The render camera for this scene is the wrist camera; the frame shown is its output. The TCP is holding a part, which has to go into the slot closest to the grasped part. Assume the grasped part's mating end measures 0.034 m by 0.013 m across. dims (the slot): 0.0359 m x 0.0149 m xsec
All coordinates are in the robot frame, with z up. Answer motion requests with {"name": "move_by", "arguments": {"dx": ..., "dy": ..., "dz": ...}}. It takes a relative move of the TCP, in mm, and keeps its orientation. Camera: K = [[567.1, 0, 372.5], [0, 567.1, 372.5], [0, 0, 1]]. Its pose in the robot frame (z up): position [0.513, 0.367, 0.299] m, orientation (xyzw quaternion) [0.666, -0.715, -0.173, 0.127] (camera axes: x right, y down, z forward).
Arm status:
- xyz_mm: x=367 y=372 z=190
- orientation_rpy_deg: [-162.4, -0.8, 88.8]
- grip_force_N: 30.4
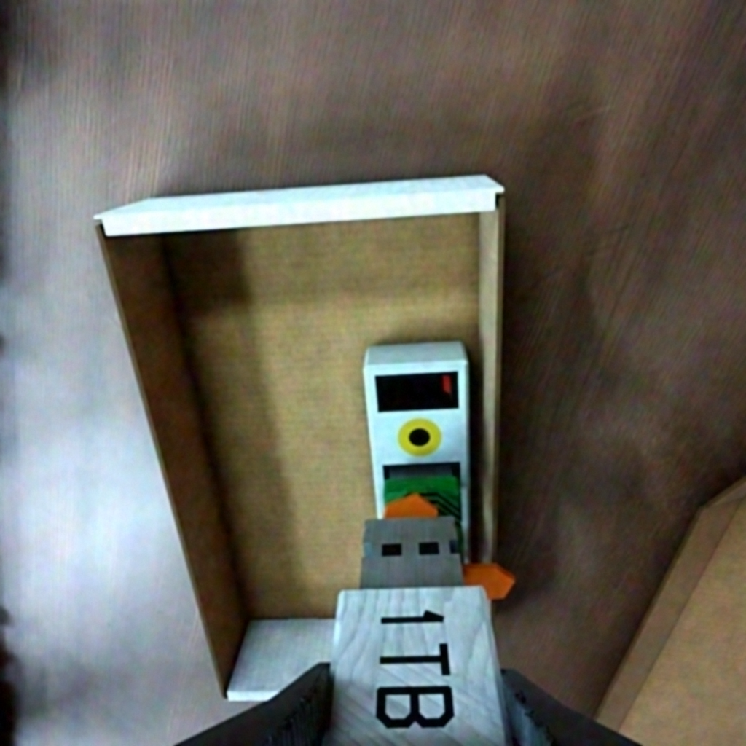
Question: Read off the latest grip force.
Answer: 30.4 N

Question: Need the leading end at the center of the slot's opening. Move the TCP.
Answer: {"name": "move_by", "arguments": {"dx": 12, "dy": -5, "dz": -92}}
